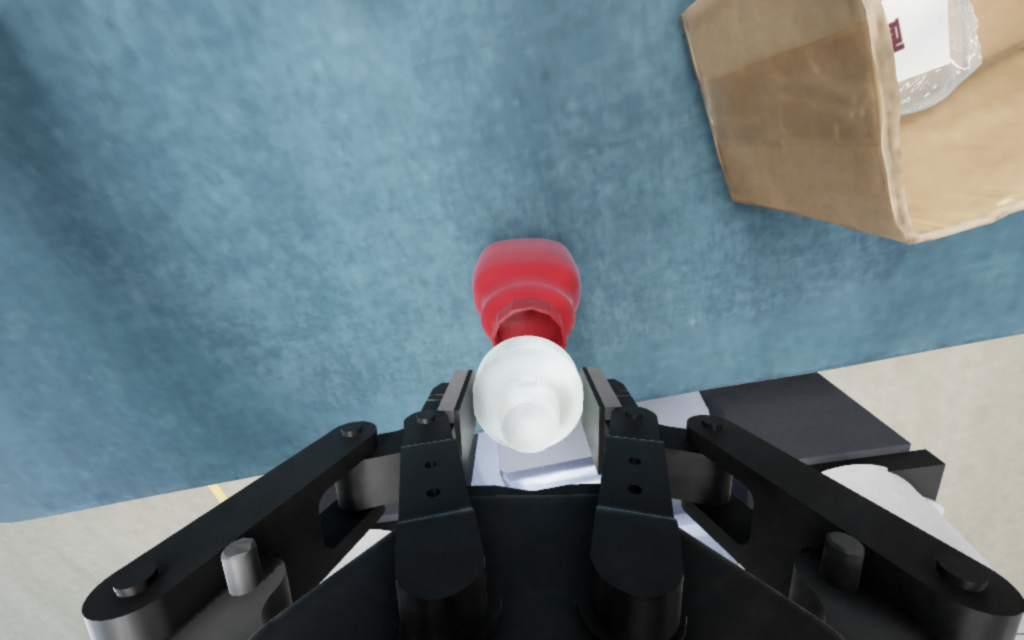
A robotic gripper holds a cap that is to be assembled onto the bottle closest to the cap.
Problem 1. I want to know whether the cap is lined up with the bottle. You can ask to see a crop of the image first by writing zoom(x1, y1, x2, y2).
zoom(440, 260, 660, 480)
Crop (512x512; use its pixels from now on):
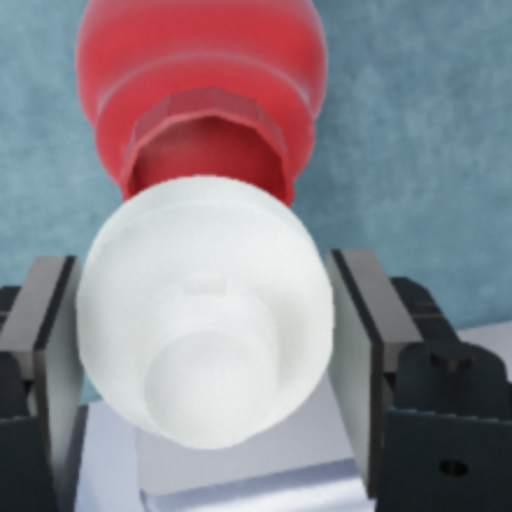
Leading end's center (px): (203, 291)
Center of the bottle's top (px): (207, 189)
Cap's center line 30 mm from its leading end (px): (207, 371)
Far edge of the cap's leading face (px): (208, 400)
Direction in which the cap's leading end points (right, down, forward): [0.02, -0.23, 0.97]
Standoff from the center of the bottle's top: 34.2 mm
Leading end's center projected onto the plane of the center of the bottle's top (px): (199, 201)
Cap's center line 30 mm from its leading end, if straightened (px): (207, 404)

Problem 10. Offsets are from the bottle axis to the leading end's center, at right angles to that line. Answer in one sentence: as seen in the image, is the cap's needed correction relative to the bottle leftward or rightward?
Its needed correction is rightward.

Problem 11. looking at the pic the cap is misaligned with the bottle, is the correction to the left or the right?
to the right

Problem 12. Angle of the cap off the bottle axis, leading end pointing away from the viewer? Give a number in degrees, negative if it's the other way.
10

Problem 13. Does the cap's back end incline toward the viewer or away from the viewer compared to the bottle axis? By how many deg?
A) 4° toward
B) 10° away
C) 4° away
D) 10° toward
D

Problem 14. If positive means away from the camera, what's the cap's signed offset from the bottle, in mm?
+2.5 mm

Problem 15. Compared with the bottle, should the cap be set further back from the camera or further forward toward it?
Further forward
